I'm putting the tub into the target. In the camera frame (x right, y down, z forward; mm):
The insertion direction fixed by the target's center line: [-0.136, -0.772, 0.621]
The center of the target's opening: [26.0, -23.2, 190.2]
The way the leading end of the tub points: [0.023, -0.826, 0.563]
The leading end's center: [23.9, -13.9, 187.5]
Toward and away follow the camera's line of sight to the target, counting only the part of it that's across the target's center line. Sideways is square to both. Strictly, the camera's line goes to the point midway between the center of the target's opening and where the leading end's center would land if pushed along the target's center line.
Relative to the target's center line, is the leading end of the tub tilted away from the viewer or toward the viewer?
toward
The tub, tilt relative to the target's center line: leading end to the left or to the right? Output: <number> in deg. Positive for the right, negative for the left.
10
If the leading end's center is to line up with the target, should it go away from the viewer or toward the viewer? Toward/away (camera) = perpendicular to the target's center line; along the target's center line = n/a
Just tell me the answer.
toward
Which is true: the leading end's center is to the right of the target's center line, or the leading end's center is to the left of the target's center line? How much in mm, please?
left, 4 mm
